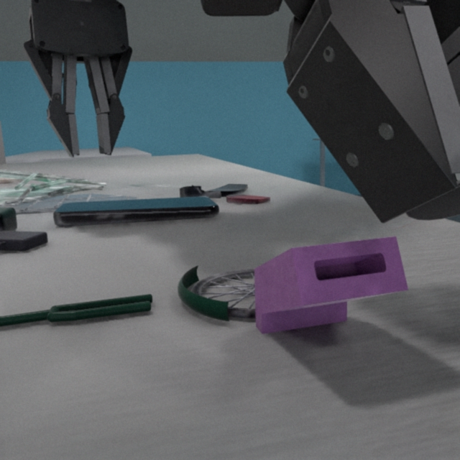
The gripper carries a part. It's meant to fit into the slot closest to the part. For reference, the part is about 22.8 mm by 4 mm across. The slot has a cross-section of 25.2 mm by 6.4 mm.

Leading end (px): (425, 215)
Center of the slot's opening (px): (350, 266)
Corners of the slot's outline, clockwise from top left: (313, 261), (383, 252), (387, 271), (317, 280)
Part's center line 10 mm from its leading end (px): (448, 195)
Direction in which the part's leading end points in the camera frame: [-0.18, 0.43, 0.88]
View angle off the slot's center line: 29 deg
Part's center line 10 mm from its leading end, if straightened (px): (451, 203)
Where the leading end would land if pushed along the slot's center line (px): (361, 242)

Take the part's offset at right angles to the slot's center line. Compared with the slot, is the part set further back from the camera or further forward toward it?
Further back

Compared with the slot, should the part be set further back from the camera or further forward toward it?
Further forward

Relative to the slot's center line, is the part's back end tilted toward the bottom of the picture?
No

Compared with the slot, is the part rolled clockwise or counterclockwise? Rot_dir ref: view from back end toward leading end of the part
Clockwise

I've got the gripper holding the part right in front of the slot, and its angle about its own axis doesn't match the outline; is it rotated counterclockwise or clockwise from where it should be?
It's rotated 4° clockwise from where it should be.
